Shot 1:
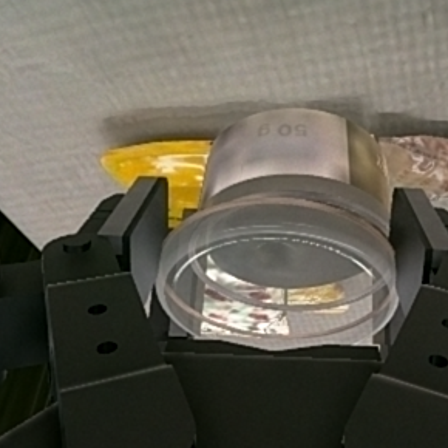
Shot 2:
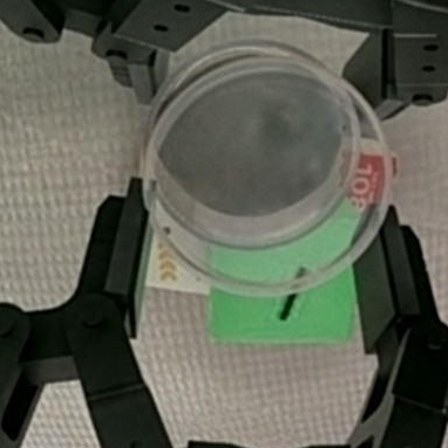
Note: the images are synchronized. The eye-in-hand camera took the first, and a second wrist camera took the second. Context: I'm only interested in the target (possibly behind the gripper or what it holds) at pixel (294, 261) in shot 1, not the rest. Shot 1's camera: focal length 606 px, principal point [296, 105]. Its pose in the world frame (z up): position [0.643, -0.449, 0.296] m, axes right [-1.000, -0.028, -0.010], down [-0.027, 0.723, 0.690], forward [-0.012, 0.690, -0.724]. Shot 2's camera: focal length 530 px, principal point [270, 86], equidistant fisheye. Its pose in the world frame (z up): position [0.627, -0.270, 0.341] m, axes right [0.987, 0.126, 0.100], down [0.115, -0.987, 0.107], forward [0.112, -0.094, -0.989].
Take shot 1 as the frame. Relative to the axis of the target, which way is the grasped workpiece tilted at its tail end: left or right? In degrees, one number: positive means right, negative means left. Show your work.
Leading end at [278, 274]
10 mm back along its center line: [276, 309]
If it were straight, that would be at [277, 310]
The difference has a component of 0.9 px left
At about 3.99 px/mm, that's 0.9 / 3.99 = 0.2 mm
Its tail end leans asin(0.2 / 10) = 1° that way, so its leading end points right
Final answer: -1
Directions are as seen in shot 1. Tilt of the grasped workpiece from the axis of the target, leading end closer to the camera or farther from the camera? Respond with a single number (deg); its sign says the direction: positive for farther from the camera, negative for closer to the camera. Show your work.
If it were straight, the grasped workpiece would be seen about 59° from end-on
It's seen about 57° from end-on
Its tail end leans 59 - 57 = 2° closer to the camera, so its leading end points farther from the camera
Final answer: 2
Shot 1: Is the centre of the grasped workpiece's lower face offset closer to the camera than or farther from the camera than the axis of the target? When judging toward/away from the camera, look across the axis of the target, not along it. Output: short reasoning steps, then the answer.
Shot 1: leading end at [278, 274], target at [294, 261]
Shot 2: leading end at [268, 179], target at [253, 150]
Let g be the gap along the axis, d the offset away from shot 1's camera, and s the offset to the right in shot 1
s ≈ -4.1 mm
In shot 1 it looks 3.4 mm out along the axis: 0.85 g + 0.53 d + 0.01 s = 3.4
In shot 2 it looks 8.2 mm out along the axis: 0.24 g - 0.9 d - 0.38 s = 8.2
Solving: g = 7.4 mm, d = -5.4 mm
Final answer: closer
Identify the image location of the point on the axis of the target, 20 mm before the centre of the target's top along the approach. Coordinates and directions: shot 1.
[293, 330]
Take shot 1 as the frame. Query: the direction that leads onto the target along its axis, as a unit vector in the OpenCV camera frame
[0.01, -0.69, 0.72]
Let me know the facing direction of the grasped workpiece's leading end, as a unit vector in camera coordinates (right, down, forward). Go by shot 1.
[0.03, -0.66, 0.75]
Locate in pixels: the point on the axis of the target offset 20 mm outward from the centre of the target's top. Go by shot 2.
[259, 170]
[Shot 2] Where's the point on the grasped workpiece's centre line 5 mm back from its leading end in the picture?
[270, 185]
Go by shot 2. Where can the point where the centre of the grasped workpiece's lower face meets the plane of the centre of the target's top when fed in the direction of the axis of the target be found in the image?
[265, 171]
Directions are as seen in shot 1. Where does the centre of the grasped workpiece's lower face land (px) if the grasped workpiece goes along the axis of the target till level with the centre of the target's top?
[279, 250]
